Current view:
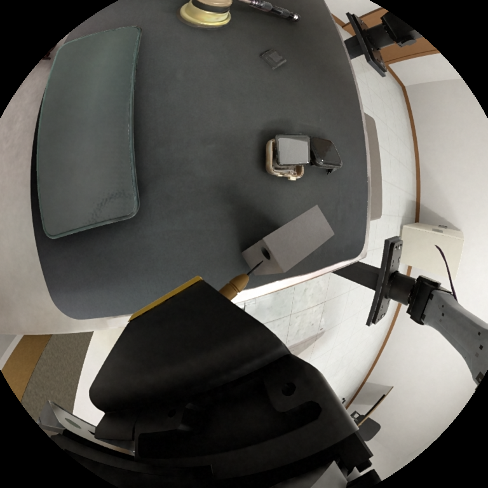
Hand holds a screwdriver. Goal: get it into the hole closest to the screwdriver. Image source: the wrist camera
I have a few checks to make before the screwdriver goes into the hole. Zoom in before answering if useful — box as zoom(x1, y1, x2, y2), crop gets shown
zoom(220, 210, 320, 310)
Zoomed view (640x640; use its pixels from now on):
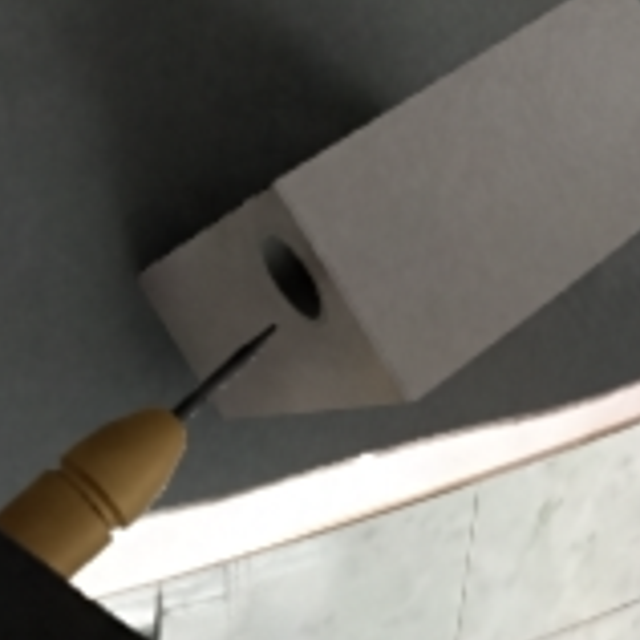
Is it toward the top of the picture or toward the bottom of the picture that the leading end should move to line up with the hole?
up
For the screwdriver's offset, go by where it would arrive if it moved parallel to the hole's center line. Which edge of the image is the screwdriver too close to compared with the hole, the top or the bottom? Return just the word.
bottom
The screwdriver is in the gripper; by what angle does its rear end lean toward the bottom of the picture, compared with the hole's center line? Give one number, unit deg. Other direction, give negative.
9
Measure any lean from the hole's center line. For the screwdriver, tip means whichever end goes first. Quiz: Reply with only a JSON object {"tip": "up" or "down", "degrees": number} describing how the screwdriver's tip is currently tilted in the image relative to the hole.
{"tip": "up", "degrees": 9}
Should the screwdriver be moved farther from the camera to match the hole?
Yes
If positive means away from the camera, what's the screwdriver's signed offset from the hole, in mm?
-2.5 mm
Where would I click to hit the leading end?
(275, 325)
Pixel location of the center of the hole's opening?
(290, 277)
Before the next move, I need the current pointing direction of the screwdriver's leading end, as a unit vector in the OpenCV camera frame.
[0.71, -0.59, 0.38]
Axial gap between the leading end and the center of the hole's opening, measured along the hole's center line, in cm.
0.49 cm
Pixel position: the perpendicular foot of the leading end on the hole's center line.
(250, 302)
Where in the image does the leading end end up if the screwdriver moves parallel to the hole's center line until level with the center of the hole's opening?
(316, 299)
